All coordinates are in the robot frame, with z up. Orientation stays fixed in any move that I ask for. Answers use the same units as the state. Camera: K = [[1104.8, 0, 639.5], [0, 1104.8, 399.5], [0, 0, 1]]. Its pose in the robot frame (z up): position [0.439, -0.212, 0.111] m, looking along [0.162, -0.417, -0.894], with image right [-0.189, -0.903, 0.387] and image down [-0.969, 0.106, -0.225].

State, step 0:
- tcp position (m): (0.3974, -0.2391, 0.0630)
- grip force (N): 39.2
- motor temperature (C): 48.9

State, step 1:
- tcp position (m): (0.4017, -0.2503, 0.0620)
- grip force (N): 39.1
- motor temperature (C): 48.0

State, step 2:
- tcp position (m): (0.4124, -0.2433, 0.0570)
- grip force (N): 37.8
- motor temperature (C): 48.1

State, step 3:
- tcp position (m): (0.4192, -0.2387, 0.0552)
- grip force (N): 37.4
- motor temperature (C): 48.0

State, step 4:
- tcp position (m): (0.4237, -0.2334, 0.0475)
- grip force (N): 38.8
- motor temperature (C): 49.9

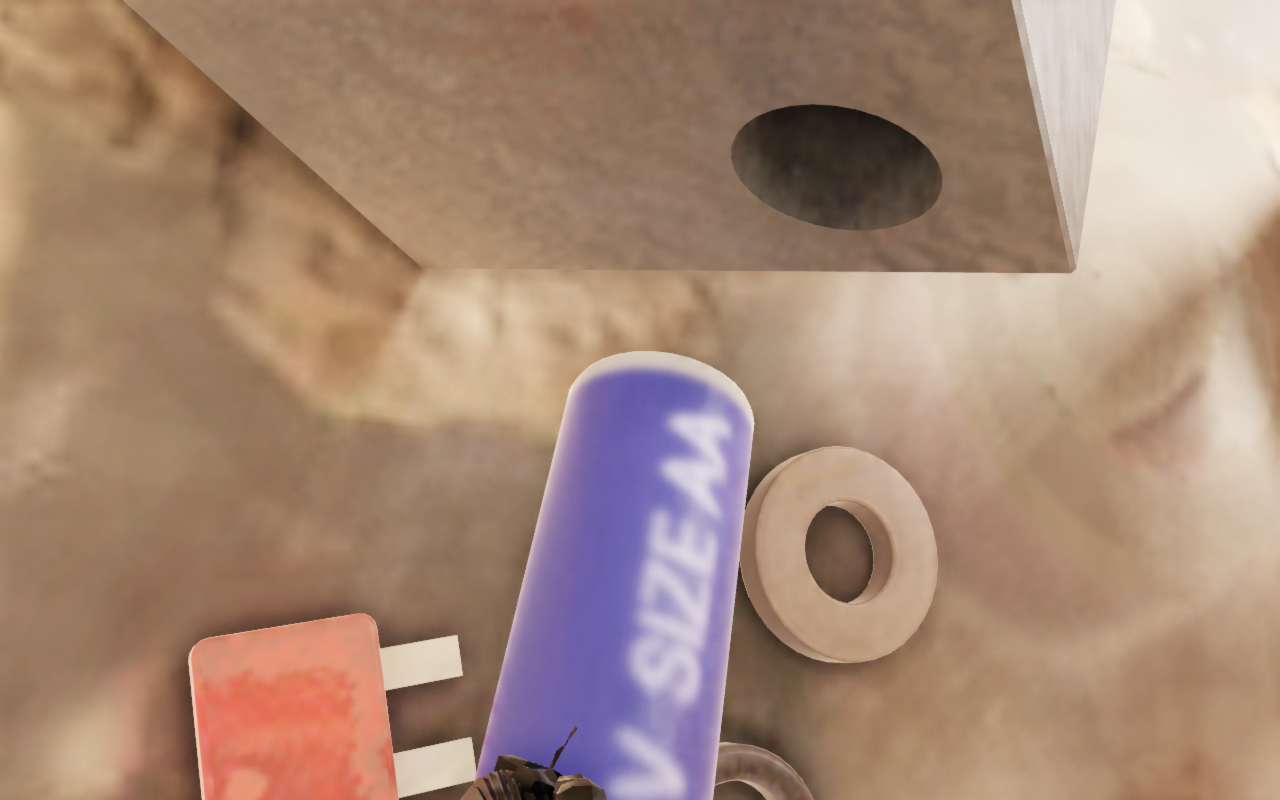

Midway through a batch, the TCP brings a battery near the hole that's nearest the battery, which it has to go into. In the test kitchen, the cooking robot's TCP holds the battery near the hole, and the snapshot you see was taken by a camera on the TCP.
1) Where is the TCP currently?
(0.4237, -0.2334, 0.0475)

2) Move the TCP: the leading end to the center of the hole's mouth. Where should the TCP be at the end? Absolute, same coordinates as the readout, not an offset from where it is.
(0.4360, -0.2432, 0.0627)
